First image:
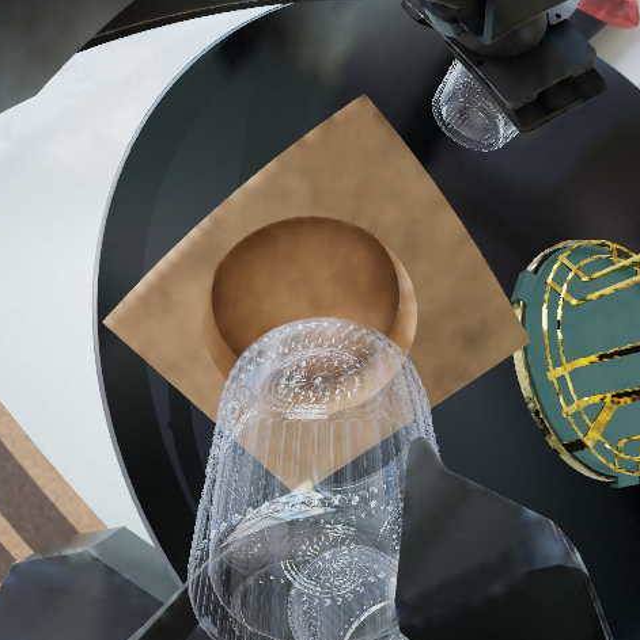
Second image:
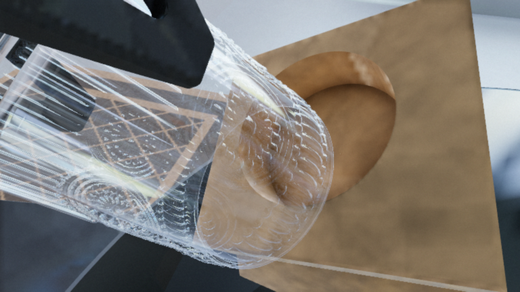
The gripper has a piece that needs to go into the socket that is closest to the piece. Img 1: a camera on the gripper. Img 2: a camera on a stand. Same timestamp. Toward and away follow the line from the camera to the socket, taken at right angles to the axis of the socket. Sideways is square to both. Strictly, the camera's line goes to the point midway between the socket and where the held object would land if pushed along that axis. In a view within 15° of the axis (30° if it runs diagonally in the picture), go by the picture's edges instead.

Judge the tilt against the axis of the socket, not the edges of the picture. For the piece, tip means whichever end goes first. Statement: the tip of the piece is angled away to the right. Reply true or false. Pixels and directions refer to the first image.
true

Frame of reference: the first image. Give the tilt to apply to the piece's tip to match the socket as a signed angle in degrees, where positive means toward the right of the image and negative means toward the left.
-5°

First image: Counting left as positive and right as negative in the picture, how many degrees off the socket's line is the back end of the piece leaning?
5°

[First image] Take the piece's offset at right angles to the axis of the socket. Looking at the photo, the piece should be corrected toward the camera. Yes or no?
Yes

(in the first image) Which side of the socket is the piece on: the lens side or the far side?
the far side

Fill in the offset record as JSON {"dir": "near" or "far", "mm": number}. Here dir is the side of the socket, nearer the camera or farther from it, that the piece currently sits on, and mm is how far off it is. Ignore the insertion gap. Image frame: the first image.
{"dir": "far", "mm": 34.4}
